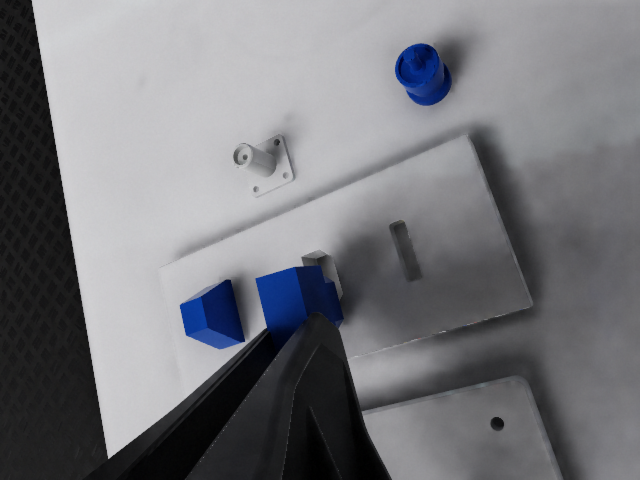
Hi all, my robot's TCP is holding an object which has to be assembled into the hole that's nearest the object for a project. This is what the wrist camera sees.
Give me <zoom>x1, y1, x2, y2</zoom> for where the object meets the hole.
<zoom>250, 190, 430, 370</zoom>
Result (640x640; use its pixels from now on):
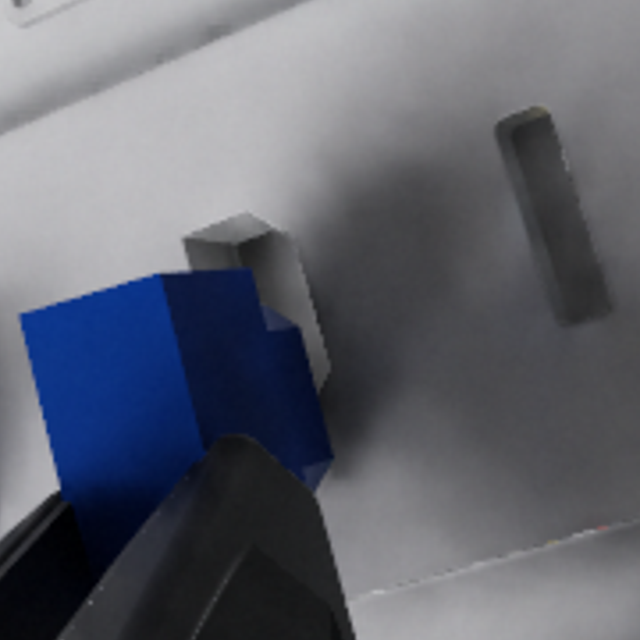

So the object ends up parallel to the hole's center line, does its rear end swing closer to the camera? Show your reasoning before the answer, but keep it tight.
If it were straight, the object would be seen about 26° from end-on
It's seen about 23° from end-on
Its rear end leans 26 - 23 = 3° closer to the camera, so its leading end points farther from the camera
Final answer: No

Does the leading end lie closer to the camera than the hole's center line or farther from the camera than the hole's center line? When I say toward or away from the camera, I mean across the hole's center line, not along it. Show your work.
Leading end at (271, 403), hole at (259, 320)
Gap along the axis ≈ 2.4 mm
Pushed straight in, it lands at (283, 403)
Its miss has a component of 24.3 px closer to the camera
Scale that way ≈ 10.62 px/mm
Offset = 24.3 / 10.62 = 2.3 mm
Final answer: Closer

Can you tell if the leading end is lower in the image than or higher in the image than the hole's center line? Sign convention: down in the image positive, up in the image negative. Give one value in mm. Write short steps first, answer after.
Leading end at (271, 403), hole at (259, 320)
Gap along the axis ≈ 2.4 mm
Pushed straight in, it lands at (283, 403)
Its miss has a component of 82.7 px down in the image
Scale that way ≈ 11.83 px/mm
Offset = 82.7 / 11.83 = 7.0 mm
Final answer: 7.0

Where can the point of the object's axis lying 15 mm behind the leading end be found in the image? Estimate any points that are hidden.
(194, 422)

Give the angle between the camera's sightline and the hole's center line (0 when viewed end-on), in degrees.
26

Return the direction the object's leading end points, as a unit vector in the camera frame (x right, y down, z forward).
[0.40, 0.02, 0.92]

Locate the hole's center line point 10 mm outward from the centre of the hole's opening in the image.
(205, 317)

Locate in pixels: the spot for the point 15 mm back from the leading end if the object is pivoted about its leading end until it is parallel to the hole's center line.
(186, 407)

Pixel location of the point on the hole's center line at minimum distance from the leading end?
(247, 319)
